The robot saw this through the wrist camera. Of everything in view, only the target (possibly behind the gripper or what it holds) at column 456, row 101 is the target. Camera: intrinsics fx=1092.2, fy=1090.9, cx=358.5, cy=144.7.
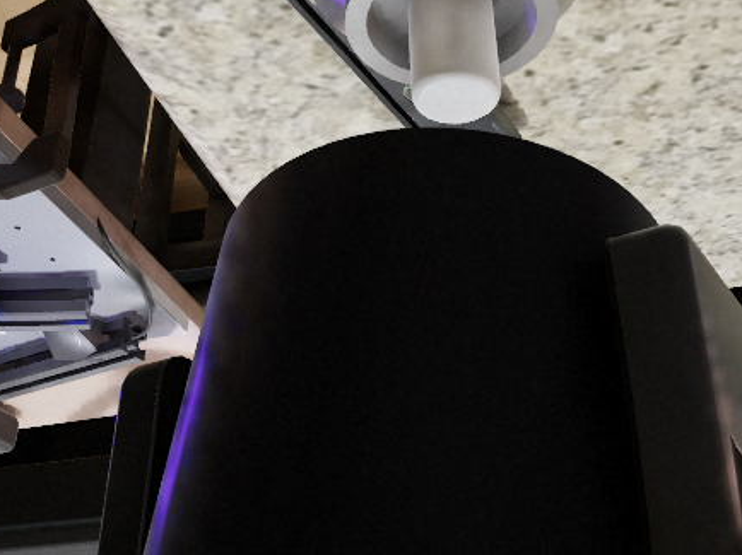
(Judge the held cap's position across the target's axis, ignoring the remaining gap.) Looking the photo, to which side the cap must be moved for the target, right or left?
Right

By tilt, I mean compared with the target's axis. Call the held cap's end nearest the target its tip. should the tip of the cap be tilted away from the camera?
no

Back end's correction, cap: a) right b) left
a

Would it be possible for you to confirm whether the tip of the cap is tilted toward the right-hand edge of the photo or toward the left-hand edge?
It is tilted toward the right-hand edge.

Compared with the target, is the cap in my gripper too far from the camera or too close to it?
It's too close to the camera.

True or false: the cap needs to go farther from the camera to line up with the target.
True
